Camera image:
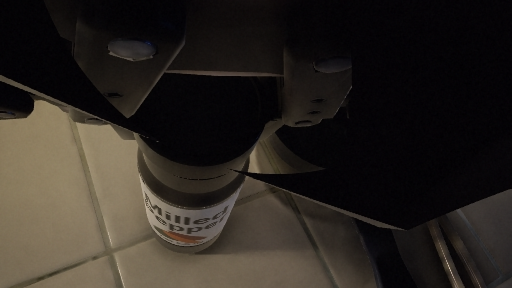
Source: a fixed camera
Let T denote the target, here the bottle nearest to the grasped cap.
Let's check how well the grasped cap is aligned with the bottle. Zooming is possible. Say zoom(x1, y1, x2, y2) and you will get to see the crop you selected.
zoom(80, 50, 280, 250)
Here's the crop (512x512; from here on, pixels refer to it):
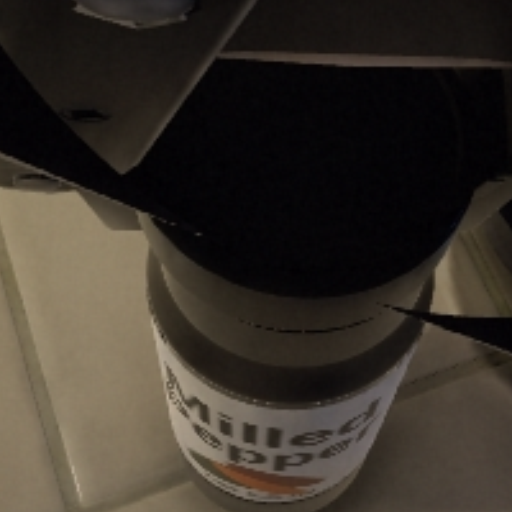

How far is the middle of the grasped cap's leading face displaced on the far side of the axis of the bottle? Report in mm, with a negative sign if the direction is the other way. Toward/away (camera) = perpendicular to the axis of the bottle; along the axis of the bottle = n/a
2.5

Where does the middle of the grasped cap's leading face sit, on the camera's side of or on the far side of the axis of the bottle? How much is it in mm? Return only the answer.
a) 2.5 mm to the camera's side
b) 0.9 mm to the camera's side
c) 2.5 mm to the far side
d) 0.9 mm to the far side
c

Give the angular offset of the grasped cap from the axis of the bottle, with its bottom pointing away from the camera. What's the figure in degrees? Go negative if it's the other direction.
4

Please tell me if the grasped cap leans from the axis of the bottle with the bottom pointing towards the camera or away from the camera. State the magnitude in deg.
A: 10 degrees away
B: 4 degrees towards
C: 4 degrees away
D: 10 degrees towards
C
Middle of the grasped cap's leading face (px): (302, 178)
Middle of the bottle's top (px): (302, 200)
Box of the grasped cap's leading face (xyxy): [133, 43, 459, 332]
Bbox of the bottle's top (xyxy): [153, 84, 443, 333]
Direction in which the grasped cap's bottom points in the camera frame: [-0.20, 0.40, 0.89]
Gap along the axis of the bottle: 1.7 mm
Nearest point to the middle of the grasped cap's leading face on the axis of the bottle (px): (303, 194)
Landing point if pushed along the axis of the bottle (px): (301, 184)
